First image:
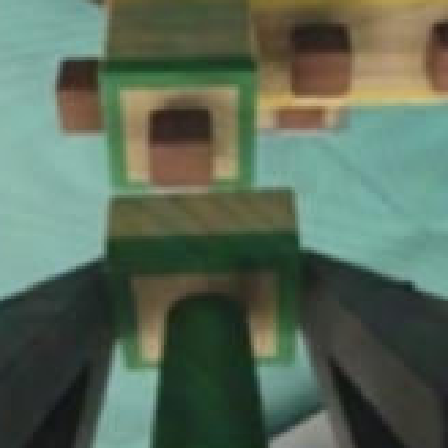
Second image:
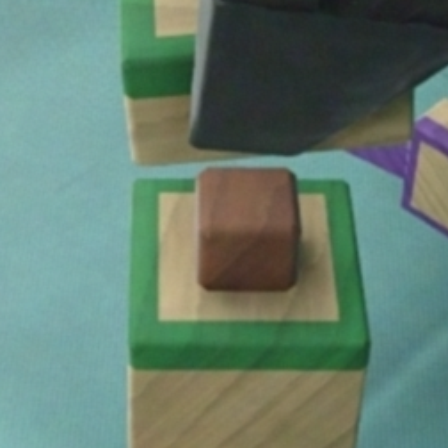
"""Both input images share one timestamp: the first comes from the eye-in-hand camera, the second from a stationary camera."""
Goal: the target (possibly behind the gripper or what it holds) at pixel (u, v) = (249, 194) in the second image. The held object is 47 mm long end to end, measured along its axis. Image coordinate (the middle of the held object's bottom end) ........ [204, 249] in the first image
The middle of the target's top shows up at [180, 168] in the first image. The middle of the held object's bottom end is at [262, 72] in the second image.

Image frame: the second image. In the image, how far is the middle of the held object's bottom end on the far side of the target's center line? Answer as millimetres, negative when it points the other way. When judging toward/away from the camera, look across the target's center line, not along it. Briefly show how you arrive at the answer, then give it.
The second image: leading end at [262, 72], target at [249, 194]
The first image: leading end at [204, 249], target at [180, 168]
Let g be the gap along the axis, d the offset away from the second image's camera, and s the offset to the right in the second image
s ≈ 0.7 mm
In the second image it looks 14.5 mm out along the axis: 0.72 g + 0.7 d = 14.5
In the first image it looks 4.3 mm across the axis (right is positive): -1.0 d + 0.06 s = 4.3
Solving: g = 24.3 mm, d = -4.3 mm
Final answer: -4.3
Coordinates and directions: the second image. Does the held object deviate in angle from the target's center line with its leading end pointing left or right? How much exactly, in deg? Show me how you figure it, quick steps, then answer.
Leading end at [262, 72]
10 mm back along its center line: [258, 5]
If it were straight, that would be at [266, 4]
The difference has a component of 8.0 px left
At about 8.69 px/mm, that's 8.0 / 8.69 = 0.9 mm
Its rear end leans asin(0.9 / 10) = 5° that way, so its leading end points right
Final answer: Right, 5 deg
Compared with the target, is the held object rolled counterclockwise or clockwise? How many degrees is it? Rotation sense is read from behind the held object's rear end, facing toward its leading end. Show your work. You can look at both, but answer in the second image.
Across its leading end, its midline runs from [130, 83] to [394, 60]
Matched to the target, that would run from [130, 80] to [394, 63]
So it's rolled about 2° counterclockwise
Final answer: Counterclockwise, 2 deg
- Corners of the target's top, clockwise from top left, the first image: [147, 143], [212, 141], [212, 192], [150, 193]
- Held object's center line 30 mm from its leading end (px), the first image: [208, 389]
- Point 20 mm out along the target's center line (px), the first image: [180, 235]
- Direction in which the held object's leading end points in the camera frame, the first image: [0.00, -0.75, 0.66]
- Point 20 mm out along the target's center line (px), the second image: [256, 76]
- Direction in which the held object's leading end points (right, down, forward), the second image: [0.07, 0.79, 0.62]
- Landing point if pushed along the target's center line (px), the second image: [252, 218]
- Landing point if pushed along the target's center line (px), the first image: [202, 166]
